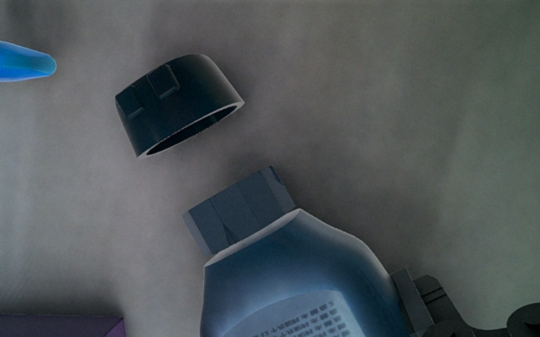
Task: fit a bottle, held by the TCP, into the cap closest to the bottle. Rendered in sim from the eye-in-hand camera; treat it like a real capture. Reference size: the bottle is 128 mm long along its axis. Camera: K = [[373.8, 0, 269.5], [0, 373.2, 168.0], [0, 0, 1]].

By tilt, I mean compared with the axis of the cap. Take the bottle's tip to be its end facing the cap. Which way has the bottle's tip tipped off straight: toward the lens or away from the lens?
Away from the lens, by 7°.
